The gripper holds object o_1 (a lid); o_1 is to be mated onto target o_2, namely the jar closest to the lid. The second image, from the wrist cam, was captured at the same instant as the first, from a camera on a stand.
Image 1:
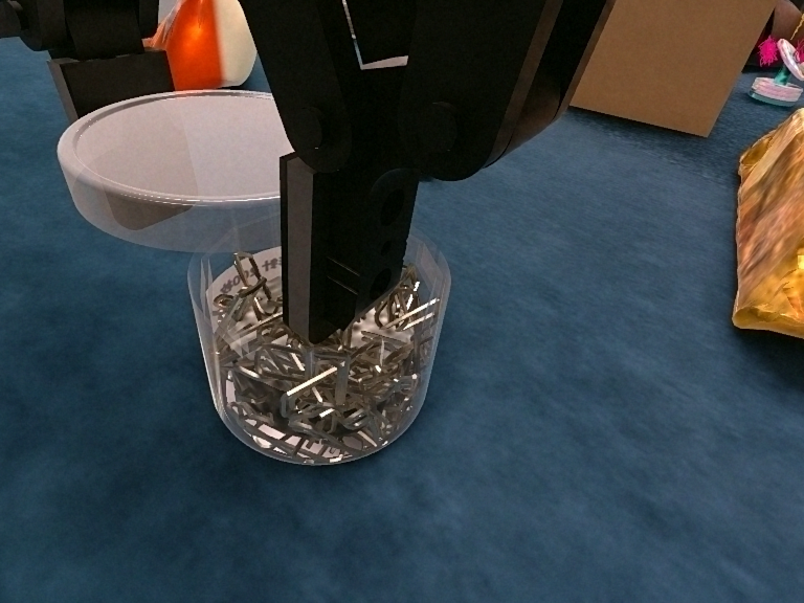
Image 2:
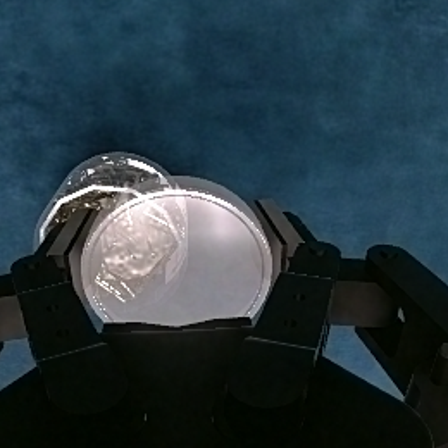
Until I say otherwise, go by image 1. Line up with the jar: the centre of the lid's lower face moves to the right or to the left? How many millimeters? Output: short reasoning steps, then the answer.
Leading end at (231, 176), jar at (325, 266)
Gap along the axis ≈ 13.5 mm
Pushed straight on, it lands at (238, 231)
Its miss has a component of 84.2 px to the left
Scale that way ≈ 4.68 px/mm
Offset = 84.2 / 4.68 = 18.0 mm
Answer: right, 18.0 mm

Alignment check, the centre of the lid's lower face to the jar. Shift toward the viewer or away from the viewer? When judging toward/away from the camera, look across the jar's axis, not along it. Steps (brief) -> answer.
Image 1: leading end at (231, 176), jar at (325, 266)
Image 2: leading end at (176, 262), jar at (109, 253)
Let g be the gap along the axis, d the offset away from image 1's camera, and s the offset to the right in image 1
s ≈ -18.0 mm
In image 1 it looks 18.5 mm out along the axis: 0.81 g + 0.59 d + 0.06 s = 18.5
In image 2 it looks 20.7 mm across the axis (right is positive): 0.92 d - 0.39 s = 20.7
Solving: g = 13.3 mm, d = 14.9 mm
Answer: toward

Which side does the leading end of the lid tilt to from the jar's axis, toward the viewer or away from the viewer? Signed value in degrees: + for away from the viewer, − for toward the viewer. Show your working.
If it were straight, the lid would be seen about 64° from end-on
It's seen about 65° from end-on
Its rear end leans 65 - 64 = 1° away from the viewer, so its leading end points toward the viewer
Answer: -1

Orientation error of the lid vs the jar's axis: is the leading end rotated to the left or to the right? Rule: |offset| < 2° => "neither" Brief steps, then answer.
Leading end at (231, 176)
10 mm back along its center line: (225, 128)
If it were straight, that would be at (226, 128)
The difference has a component of 0.4 px to the left
At about 5.39 px/mm, that's 0.4 / 5.39 = 0.1 mm
Its rear end leans asin(0.1 / 10) = 1° that way, so its leading end points to the right
Answer: neither

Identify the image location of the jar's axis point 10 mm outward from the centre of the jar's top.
(325, 226)

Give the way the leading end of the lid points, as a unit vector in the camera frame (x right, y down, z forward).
[-0.10, 0.77, 0.63]

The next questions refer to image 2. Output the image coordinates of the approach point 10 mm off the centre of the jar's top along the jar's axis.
(105, 268)

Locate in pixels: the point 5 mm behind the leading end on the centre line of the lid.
(176, 271)

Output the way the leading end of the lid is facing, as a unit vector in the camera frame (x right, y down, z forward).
[0.03, -0.35, 0.94]

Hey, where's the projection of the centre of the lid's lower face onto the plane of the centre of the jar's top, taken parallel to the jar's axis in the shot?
(176, 243)
